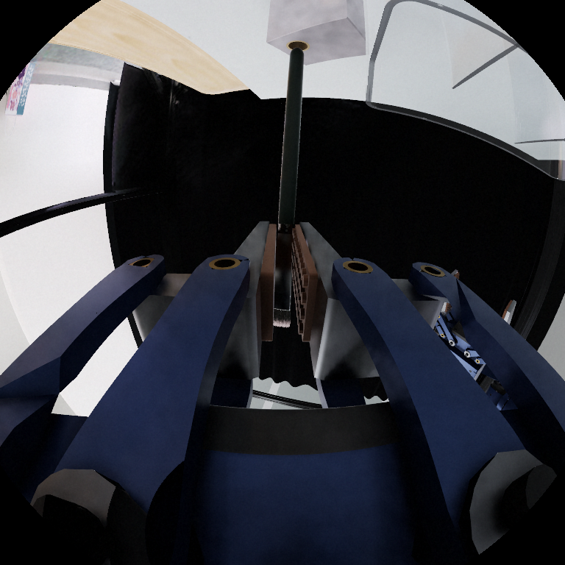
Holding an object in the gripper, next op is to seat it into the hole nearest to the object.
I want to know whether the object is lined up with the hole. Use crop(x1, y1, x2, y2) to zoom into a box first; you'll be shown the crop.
crop(260, 0, 360, 100)
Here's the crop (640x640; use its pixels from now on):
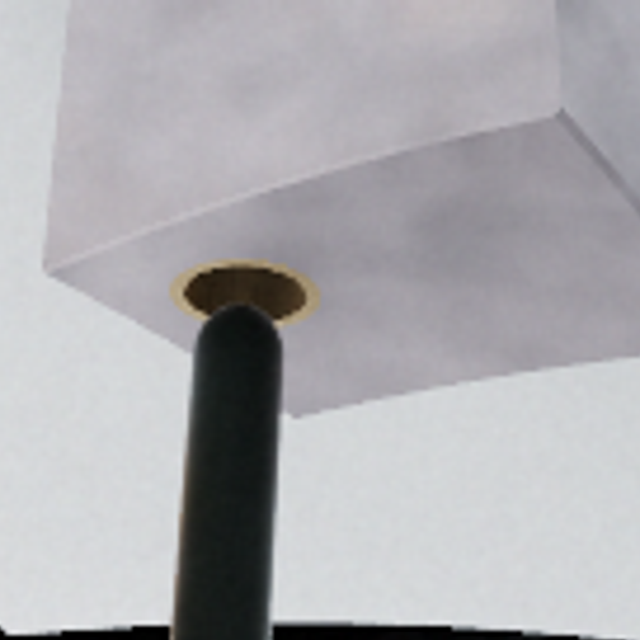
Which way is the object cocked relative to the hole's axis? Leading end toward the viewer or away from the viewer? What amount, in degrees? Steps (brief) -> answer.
If it were straight, the object would be seen about 57° from end-on
It's seen about 45° from end-on
Its rear end leans 57 - 45 = 12° toward the viewer, so its leading end points away from the viewer
Final answer: away, 12°
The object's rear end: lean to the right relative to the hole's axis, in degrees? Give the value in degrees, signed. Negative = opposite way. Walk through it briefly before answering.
Leading end at [241, 310]
30 mm back along its center line: [225, 556]
If it were straight, that would be at [227, 590]
The difference has a component of 3.8 px to the left
At about 12.75 px/mm, that's 3.8 / 12.75 = 0.3 mm
Its rear end leans asin(0.3 / 30) = 1° that way, so its leading end points to the right
Final answer: -1
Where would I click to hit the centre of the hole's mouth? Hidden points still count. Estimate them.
[245, 295]
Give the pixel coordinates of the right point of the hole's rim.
[307, 299]
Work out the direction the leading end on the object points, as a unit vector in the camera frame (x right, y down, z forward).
[0.06, -0.97, -0.23]
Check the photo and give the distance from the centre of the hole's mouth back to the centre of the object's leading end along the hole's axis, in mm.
3.2 mm
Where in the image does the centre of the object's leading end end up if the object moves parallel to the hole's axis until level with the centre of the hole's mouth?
[242, 283]
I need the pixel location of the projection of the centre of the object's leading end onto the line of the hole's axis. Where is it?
[244, 321]
